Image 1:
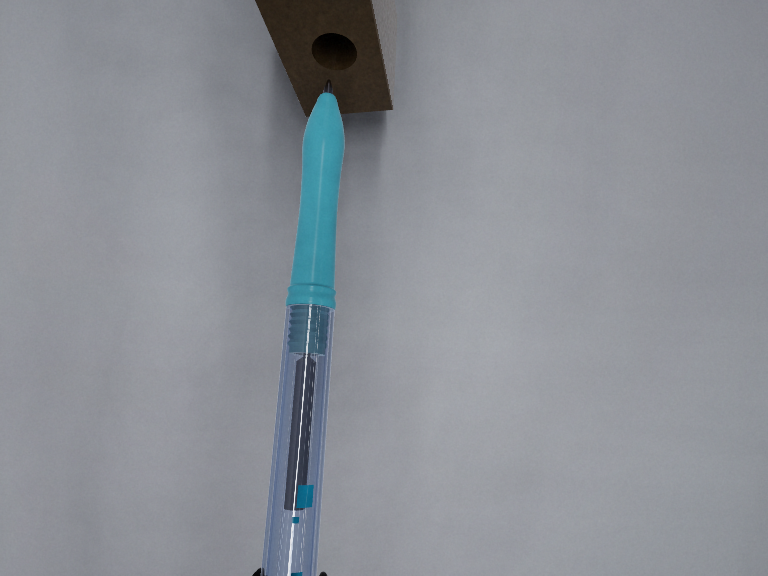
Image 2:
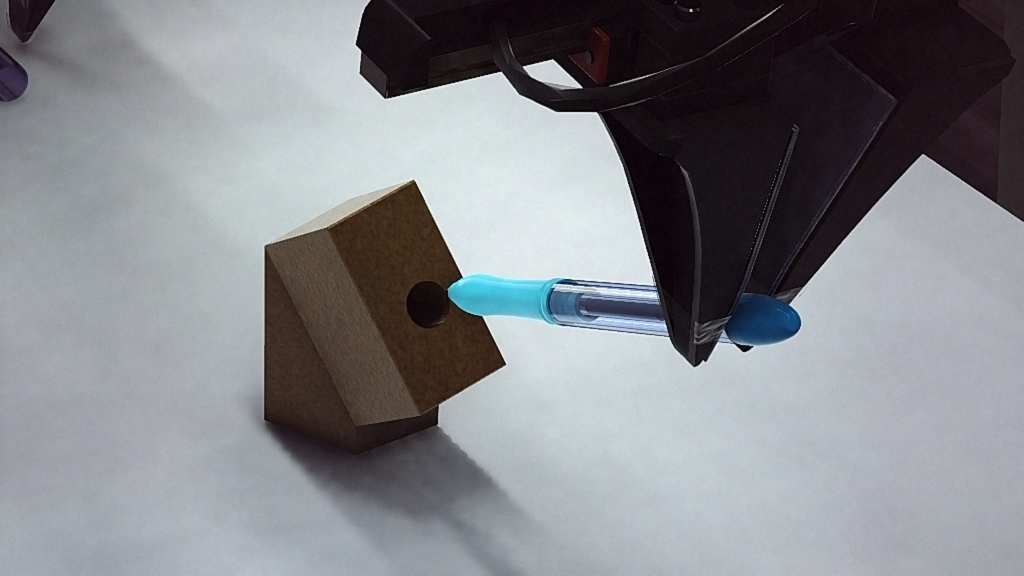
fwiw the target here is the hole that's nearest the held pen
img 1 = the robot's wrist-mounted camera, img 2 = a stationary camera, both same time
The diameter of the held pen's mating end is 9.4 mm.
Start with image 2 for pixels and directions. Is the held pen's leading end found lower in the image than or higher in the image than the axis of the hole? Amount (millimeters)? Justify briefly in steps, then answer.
Leading end at [445, 291], hole at [428, 304]
Gap along the axis ≈ 10.8 mm
Pushed straight in, it lands at [424, 296]
Its miss has a component of 9.0 px up in the image
Scale that way ≈ 4.26 px/mm
Offset = 9.0 / 4.26 = 2.1 mm
So: Higher, 2.1 mm

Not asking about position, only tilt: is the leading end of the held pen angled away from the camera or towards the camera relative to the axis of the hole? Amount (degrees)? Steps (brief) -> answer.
Leading end at [445, 291]
50 mm back along its center line: [554, 301]
If it were straight, that would be at [545, 267]
The difference has a component of 2.2 px away from the camera
At about 4.01 px/mm, that's 2.2 / 4.01 = 0.5 mm
Its tail end leans asin(0.5 / 50) = 1° that way, so its leading end points towards the camera
So: Towards, 1°

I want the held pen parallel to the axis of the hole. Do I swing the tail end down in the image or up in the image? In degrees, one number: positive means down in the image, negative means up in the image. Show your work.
Leading end at [445, 291]
50 mm back along its center line: [554, 301]
If it were straight, that would be at [545, 267]
The difference has a component of 34.8 px down in the image
At about 4.57 px/mm, that's 34.8 / 4.57 = 7.6 mm
Its tail end leans asin(7.6 / 50) = 9° that way, so its leading end points up in the image
So: -9

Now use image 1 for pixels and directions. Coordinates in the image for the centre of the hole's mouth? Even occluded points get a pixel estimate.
[334, 52]

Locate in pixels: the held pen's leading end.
[329, 79]

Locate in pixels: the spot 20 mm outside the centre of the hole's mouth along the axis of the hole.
[327, 116]

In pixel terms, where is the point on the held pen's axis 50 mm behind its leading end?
[312, 285]

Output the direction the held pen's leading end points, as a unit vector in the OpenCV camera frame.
[0.05, -0.97, 0.23]

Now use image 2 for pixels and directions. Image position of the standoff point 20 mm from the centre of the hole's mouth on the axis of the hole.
[466, 295]

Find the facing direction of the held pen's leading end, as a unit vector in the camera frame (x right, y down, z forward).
[-0.50, -0.04, 0.87]

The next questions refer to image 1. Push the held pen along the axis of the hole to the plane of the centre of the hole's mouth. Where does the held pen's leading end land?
[332, 45]

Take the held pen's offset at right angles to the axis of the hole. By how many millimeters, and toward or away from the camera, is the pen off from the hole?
2.1 mm toward the camera.

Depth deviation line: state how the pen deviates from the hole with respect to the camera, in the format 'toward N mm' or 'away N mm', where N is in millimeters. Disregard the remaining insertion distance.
toward 2.1 mm
